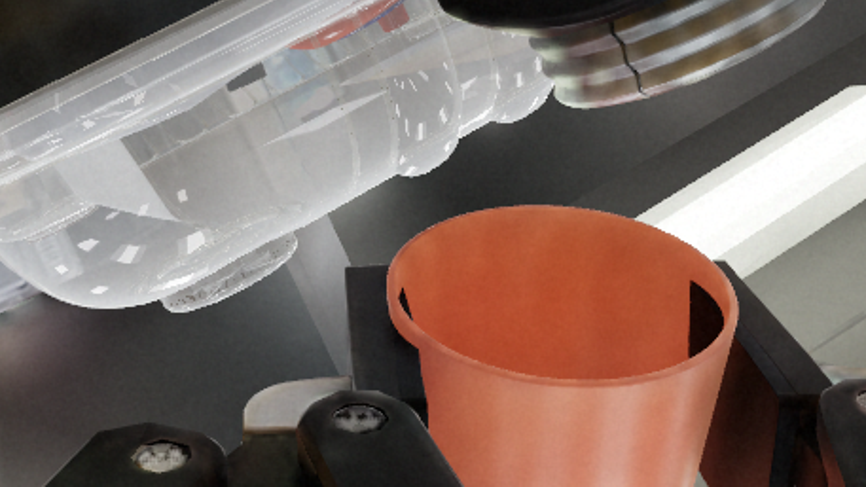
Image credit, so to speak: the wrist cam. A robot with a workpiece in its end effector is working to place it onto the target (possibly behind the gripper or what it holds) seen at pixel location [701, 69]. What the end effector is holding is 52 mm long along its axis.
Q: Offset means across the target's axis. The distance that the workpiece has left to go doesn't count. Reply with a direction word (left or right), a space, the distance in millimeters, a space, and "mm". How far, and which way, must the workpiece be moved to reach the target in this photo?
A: right 24 mm

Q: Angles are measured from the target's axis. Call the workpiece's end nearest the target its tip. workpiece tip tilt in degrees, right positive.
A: 25.2

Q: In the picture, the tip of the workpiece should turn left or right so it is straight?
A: left

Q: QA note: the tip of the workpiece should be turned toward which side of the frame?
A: Left

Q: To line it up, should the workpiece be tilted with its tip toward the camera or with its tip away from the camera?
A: Tilt it 13.0° with its tip away from the camera.

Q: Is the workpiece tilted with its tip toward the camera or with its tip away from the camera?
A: It's tilted 13.0° with its tip toward the camera.

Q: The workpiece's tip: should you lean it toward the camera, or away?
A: away

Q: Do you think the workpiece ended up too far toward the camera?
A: No

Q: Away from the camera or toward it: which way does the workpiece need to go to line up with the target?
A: toward

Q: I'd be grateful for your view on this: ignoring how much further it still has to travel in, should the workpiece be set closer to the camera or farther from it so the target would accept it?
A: closer
